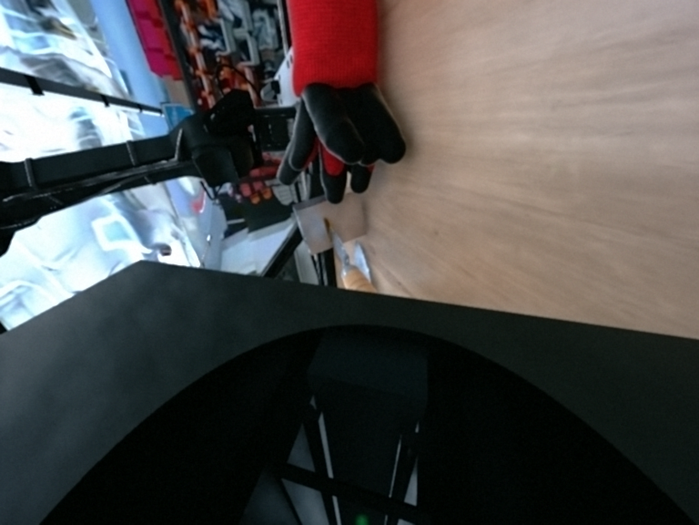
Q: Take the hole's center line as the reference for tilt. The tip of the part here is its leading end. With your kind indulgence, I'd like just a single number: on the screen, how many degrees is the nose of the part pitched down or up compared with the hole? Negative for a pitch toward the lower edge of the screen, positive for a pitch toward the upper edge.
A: +3°

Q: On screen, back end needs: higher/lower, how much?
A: Higher, 3°

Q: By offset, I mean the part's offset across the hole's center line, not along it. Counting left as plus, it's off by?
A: 1.7 mm

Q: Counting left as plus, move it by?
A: -1.7 mm

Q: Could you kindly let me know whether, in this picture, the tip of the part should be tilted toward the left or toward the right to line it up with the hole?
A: The tip should be tilted toward the left.

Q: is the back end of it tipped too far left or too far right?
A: left
